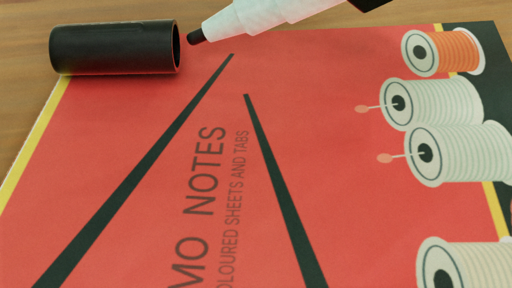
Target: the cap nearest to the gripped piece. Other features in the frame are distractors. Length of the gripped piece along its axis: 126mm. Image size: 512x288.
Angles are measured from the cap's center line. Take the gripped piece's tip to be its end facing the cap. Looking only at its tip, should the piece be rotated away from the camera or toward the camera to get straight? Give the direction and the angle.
Toward the camera, 15°
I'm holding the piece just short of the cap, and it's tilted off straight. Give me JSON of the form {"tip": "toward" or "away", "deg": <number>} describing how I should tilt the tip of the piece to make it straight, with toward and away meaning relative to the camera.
{"tip": "toward", "deg": 15}
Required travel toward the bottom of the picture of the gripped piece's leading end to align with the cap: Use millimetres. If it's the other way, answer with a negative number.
1.4
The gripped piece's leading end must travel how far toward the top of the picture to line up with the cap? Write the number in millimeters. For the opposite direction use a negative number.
-1.4
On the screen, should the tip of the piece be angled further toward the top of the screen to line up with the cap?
Yes
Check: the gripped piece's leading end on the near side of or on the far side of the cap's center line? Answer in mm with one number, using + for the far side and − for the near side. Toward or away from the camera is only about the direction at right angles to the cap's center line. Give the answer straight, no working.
-1.3
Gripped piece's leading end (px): (188, 40)
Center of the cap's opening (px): (176, 46)
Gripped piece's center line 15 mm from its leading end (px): (235, 19)
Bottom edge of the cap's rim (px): (177, 67)
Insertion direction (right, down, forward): [-1.00, 0.02, 0.07]
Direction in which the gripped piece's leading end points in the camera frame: [-0.87, 0.33, 0.35]
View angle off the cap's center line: 80 deg
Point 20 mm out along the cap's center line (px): (247, 43)
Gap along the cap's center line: 3.9 mm
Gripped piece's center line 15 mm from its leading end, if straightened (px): (242, 38)
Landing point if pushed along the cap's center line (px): (175, 41)
